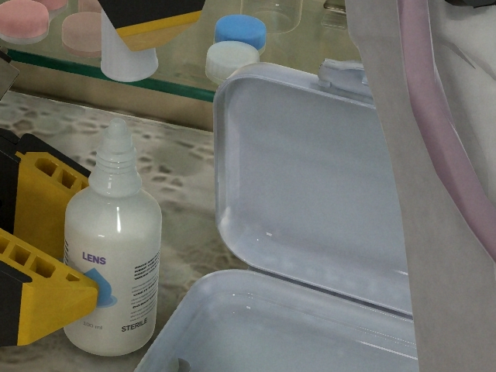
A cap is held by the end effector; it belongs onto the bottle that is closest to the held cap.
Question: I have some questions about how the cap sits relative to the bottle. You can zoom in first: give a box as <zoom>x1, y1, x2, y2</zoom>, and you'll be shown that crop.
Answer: <zoom>60, 40, 190, 170</zoom>
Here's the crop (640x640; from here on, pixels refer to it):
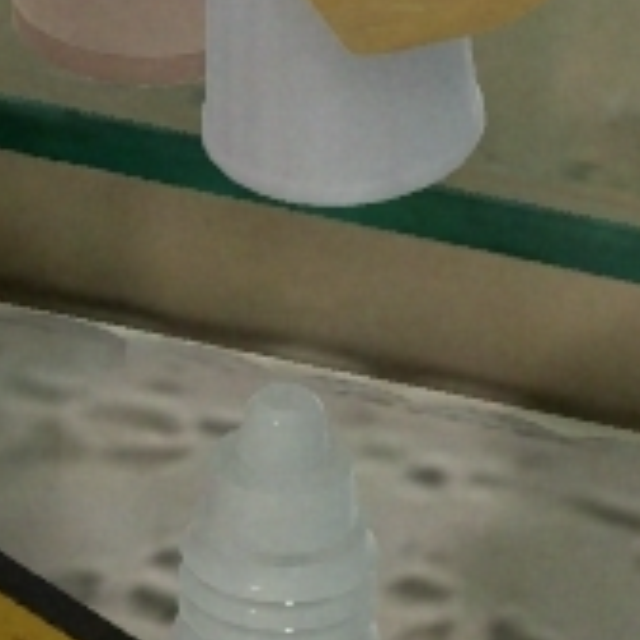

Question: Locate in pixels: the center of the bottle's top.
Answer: (285, 396)

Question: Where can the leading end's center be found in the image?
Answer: (343, 129)

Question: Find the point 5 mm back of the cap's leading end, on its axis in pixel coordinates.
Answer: (340, 81)

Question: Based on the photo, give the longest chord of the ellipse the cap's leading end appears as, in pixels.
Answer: 282 px

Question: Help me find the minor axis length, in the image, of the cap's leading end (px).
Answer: 154 px

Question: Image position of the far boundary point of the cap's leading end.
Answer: (345, 53)

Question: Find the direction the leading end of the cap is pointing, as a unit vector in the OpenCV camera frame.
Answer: [0.02, 0.79, 0.61]

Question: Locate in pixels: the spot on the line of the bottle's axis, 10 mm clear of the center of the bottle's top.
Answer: (288, 300)

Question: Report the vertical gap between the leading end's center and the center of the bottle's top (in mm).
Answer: 27.6 mm

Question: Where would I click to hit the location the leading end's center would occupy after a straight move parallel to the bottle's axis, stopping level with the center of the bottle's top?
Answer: (332, 397)

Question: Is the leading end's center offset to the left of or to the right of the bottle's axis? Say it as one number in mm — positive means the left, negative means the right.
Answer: -4.2

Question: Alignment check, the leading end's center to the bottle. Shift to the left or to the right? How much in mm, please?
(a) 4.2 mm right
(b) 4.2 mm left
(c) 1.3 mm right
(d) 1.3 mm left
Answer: b

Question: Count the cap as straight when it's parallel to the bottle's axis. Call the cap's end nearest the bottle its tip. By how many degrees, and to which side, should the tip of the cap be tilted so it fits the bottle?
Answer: 5° to the left

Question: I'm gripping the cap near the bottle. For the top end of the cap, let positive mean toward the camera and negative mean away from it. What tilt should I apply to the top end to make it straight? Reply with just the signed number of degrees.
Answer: -3

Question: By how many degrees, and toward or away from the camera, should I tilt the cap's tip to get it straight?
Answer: 3 degrees, toward the camera.
